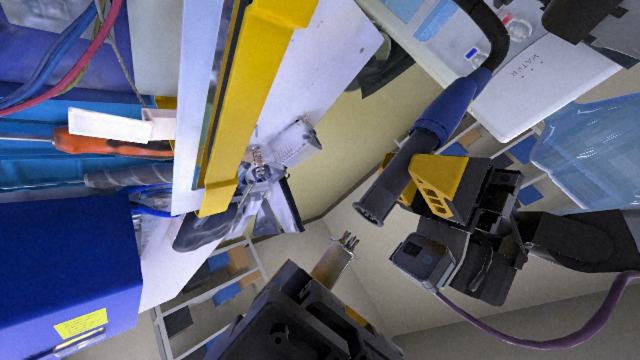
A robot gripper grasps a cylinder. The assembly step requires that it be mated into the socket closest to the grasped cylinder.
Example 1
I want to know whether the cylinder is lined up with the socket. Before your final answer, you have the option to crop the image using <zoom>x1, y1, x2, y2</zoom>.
<zoom>270, 180, 380, 290</zoom>
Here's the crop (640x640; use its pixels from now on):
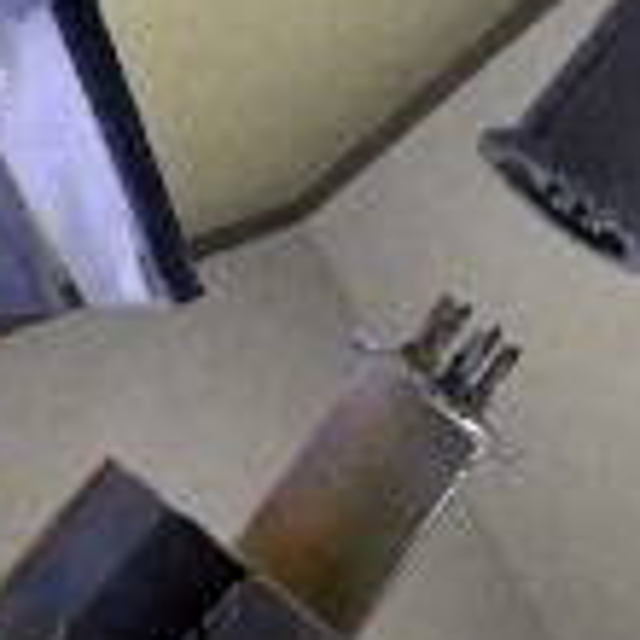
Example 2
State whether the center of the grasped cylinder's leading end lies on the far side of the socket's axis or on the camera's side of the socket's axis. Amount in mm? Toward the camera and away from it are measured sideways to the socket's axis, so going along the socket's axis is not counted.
Hard to tell from this view: probably between 2.0 mm to the camera's side and 14.0 mm to the far side. I'd look again from closer, or from another side.
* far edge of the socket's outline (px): [552, 220]
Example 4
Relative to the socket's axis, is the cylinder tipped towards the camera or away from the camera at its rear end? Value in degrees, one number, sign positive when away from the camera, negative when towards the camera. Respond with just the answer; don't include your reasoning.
-3.0
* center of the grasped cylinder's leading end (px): [483, 322]
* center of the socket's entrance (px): [561, 208]
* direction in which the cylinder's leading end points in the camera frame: [0.62, -0.74, 0.27]
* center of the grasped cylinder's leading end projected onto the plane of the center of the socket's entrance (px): [557, 226]
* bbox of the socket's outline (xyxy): [501, 158, 626, 257]
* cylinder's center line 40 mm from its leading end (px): [316, 557]
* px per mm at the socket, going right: 7.4
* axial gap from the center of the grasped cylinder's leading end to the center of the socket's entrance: 18.2 mm
